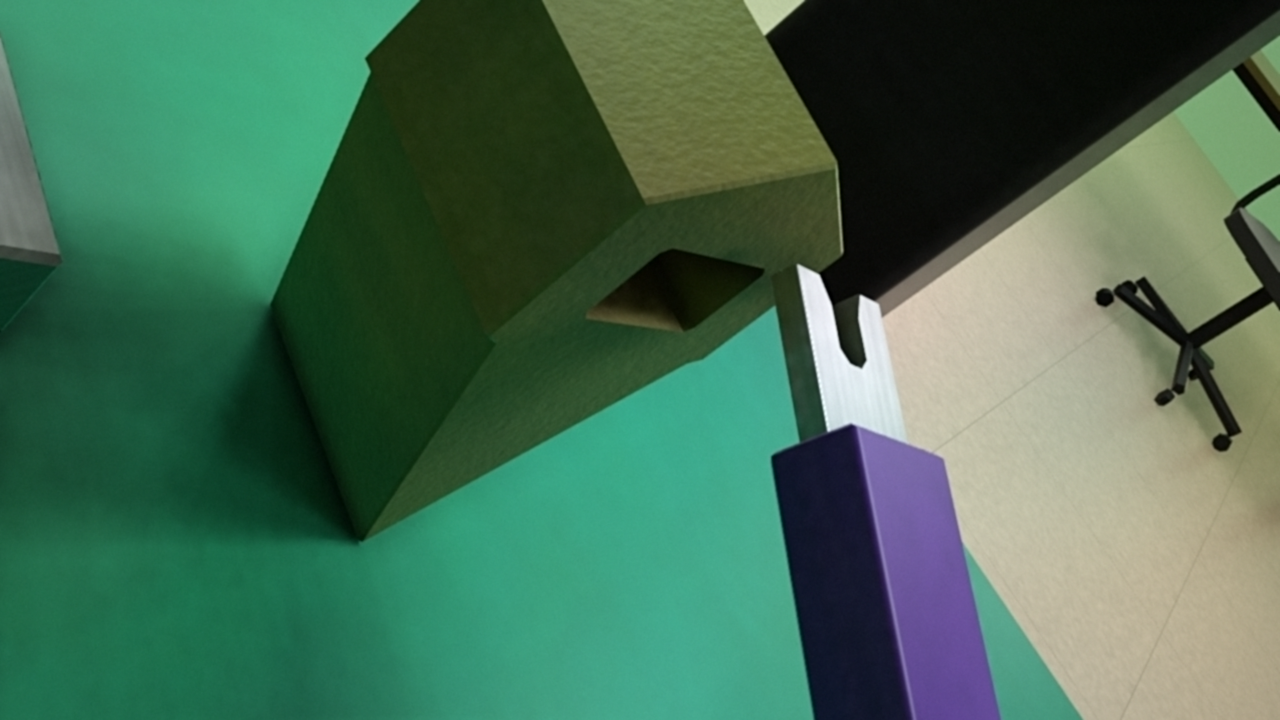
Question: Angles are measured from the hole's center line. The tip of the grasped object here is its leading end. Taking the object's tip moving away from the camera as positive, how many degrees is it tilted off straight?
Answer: 5.3°

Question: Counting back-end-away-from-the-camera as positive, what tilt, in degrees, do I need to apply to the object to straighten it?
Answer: 5.3 degrees

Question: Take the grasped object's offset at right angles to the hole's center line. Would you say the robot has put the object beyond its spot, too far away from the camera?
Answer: Yes

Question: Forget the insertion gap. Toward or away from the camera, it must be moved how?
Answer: Toward the camera

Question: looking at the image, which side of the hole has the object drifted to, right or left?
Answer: right

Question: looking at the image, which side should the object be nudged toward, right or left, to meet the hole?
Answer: left

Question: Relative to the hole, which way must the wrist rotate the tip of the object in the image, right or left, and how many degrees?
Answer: Left, 16.3 degrees

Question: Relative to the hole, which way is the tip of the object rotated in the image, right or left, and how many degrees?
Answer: Right, 16.3 degrees

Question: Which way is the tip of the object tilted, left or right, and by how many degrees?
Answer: Right, 16.3 degrees
